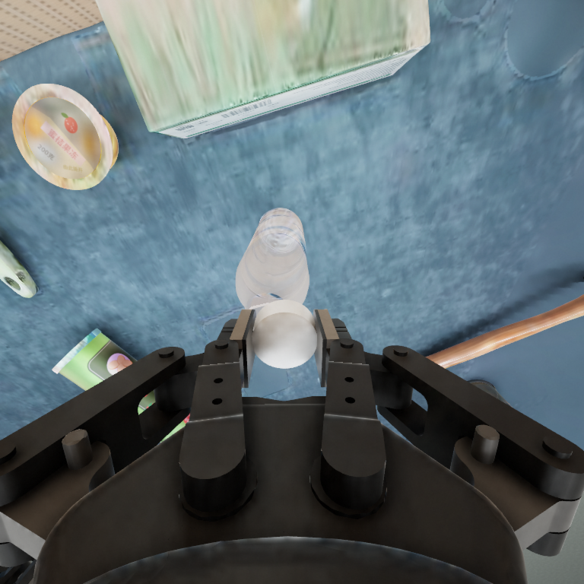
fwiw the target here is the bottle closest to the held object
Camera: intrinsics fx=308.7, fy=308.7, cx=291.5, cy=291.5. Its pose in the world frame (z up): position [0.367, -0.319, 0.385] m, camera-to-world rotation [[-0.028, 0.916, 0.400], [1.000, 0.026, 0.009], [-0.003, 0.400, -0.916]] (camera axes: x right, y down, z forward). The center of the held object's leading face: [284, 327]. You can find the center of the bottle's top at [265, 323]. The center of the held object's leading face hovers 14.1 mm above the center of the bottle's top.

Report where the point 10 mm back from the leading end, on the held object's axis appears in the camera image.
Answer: [284, 338]
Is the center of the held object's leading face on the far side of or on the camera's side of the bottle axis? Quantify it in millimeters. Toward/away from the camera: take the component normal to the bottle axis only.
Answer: 6.9 mm to the camera's side
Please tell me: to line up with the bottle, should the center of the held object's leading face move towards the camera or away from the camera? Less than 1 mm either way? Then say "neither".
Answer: away
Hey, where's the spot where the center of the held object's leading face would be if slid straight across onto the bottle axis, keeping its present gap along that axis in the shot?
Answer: [263, 336]
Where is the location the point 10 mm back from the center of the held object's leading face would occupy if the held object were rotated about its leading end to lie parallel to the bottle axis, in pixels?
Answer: [284, 337]
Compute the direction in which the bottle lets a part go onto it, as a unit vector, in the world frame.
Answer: [0.00, 0.00, -1.00]
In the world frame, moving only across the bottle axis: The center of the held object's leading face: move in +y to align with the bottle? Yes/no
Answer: no
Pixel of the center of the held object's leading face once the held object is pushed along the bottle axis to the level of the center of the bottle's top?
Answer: [285, 314]
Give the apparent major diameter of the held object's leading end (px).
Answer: 61
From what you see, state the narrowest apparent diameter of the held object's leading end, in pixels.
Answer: 53
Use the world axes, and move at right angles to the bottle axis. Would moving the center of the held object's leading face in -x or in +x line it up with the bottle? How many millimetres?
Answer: 6.0 mm +x
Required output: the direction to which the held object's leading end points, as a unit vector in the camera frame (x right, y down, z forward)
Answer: [-0.02, -0.40, 0.91]
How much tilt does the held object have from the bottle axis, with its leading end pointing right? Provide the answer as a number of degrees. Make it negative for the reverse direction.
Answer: -1
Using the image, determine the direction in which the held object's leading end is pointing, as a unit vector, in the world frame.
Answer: [0.00, -0.02, -1.00]
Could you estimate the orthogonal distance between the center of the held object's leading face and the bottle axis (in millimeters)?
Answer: 12.2
